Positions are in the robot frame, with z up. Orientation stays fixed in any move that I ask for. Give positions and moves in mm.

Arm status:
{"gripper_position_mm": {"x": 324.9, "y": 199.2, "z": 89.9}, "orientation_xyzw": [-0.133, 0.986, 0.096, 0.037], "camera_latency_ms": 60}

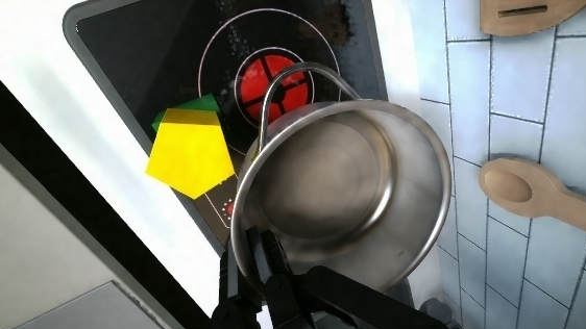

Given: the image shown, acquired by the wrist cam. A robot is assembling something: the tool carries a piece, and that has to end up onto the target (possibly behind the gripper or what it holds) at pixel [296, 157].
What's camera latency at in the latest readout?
60 ms
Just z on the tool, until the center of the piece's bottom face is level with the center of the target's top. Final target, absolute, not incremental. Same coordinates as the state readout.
{"x": 324.9, "y": 199.2, "z": 31.4}
